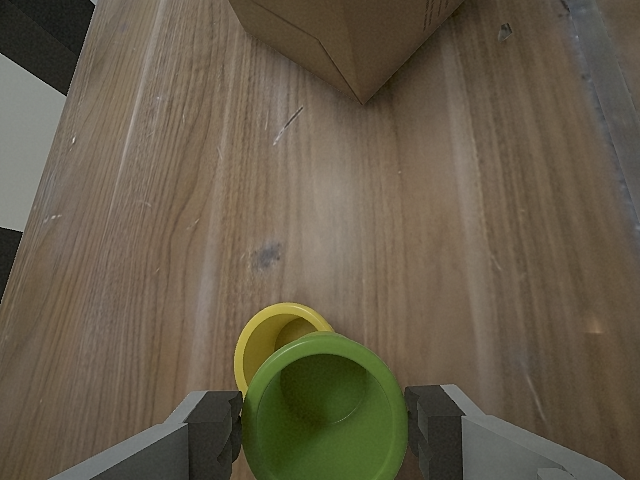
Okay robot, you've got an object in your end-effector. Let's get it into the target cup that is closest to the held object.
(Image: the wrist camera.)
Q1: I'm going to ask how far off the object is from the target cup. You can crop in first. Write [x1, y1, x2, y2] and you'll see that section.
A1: [200, 110, 570, 480]
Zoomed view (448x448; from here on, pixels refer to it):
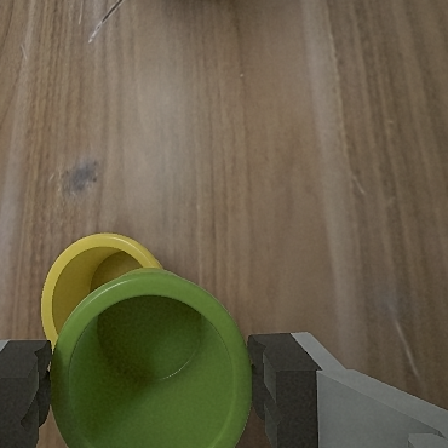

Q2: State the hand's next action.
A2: Swing the object's rear end 14° left and 9° up in the image, pivoting on its leading end. Shift the object 21.2 mm left and 4.4 mm up in the image. Then guide it straight in.
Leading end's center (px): (149, 323)
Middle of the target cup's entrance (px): (101, 304)
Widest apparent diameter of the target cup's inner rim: 122 px
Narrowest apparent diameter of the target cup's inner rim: 104 px
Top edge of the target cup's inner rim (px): (103, 246)
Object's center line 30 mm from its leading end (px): (150, 368)
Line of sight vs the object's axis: 21°
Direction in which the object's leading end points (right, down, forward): [0.01, 0.11, 0.99]
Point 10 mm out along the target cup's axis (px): (91, 309)
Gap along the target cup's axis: 5.9 mm
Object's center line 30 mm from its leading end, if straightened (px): (122, 348)
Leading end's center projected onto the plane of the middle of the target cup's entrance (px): (153, 319)
